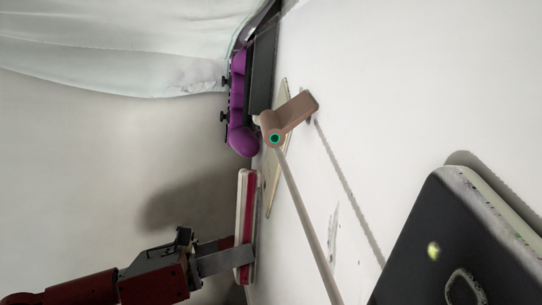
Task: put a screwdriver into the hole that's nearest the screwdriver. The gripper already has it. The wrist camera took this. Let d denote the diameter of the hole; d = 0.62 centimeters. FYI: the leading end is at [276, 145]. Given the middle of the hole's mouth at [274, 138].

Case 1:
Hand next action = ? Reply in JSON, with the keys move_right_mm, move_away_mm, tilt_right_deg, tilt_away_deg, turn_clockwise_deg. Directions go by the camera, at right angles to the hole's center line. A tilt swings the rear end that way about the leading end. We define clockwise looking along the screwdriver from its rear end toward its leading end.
{"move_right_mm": 0.5, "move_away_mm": 0.6, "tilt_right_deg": -2, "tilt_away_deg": -4, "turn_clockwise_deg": 0}

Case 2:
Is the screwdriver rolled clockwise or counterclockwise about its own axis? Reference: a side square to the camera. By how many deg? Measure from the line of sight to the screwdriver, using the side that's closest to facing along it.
Can't tell exactly from this view: probably between 14° clockwise and 25° counterclockwise. A closer look or another angle would help.

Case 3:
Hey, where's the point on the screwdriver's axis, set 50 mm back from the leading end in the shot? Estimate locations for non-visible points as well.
[292, 188]

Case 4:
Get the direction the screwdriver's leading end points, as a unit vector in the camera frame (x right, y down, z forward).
[-0.18, -0.51, 0.84]

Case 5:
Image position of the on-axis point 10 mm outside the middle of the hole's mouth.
[276, 144]

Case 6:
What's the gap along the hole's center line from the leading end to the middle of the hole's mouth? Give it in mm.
12.3 mm

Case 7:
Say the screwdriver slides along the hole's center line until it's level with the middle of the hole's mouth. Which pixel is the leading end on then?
[273, 138]

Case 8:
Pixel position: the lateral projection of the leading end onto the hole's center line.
[277, 145]

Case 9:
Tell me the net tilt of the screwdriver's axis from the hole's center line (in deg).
5°
